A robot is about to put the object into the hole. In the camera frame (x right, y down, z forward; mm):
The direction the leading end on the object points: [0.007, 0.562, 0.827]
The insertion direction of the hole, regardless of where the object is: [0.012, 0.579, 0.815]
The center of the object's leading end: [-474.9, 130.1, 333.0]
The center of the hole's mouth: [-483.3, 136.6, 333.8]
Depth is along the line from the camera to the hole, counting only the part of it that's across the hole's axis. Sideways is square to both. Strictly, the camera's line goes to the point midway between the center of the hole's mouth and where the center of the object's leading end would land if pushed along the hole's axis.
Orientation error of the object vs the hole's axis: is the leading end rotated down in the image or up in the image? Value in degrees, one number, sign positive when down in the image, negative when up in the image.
-1
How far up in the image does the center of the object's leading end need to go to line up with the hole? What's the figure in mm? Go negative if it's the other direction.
-6.2
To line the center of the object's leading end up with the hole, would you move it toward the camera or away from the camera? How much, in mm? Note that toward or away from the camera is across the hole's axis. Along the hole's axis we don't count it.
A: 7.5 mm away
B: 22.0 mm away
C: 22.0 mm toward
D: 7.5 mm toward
A
